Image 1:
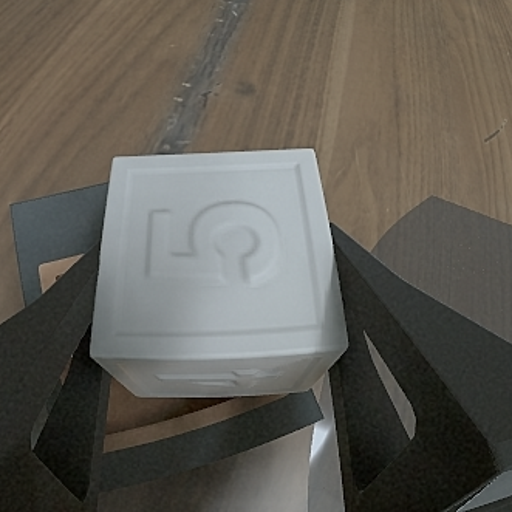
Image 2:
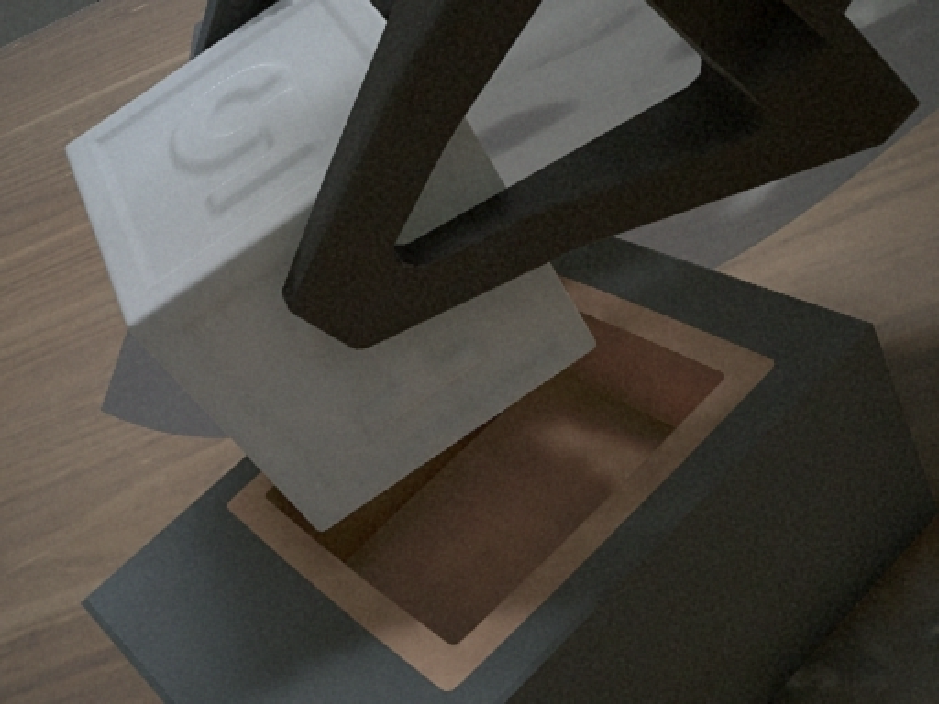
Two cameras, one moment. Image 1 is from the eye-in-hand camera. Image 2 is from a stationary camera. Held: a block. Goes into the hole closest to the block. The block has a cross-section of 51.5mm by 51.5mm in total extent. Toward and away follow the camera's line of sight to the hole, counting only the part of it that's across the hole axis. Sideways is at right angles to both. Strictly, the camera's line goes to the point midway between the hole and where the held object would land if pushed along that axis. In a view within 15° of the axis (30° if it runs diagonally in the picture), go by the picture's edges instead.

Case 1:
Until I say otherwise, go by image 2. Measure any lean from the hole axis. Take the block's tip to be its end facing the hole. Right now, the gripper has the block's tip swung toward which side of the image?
Right

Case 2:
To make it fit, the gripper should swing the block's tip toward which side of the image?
Left

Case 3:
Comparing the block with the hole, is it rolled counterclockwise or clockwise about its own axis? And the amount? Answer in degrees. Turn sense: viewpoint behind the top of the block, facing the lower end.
Clockwise, 18°

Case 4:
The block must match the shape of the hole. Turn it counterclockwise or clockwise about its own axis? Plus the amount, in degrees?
Counterclockwise, 18°

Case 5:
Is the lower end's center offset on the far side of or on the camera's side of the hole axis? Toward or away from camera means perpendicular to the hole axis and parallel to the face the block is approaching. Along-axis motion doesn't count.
Far side

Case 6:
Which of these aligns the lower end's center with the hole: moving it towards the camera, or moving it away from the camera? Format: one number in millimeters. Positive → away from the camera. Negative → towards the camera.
-19.6

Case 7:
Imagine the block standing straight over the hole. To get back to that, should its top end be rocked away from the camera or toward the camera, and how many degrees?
Away from the camera, 8 degrees.

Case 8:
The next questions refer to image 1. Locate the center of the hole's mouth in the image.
[156, 332]

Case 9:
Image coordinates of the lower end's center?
[220, 318]

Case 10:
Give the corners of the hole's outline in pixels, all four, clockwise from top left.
[53, 274], [210, 235], [270, 386], [94, 438]

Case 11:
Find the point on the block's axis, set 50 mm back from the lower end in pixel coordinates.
[216, 245]

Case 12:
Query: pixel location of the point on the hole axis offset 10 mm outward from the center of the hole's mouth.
[156, 325]

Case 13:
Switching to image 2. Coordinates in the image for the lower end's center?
[404, 349]

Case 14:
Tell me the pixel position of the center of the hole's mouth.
[480, 439]

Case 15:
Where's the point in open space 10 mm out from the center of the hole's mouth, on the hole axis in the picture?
[453, 395]

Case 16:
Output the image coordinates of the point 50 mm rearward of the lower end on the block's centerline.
[244, 132]

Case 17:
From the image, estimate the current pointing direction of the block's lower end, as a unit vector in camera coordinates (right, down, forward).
[0.42, 0.61, 0.68]

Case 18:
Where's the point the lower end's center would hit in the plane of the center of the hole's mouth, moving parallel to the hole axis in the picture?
[428, 387]

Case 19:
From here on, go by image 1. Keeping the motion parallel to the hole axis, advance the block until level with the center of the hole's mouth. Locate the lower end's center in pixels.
[216, 325]
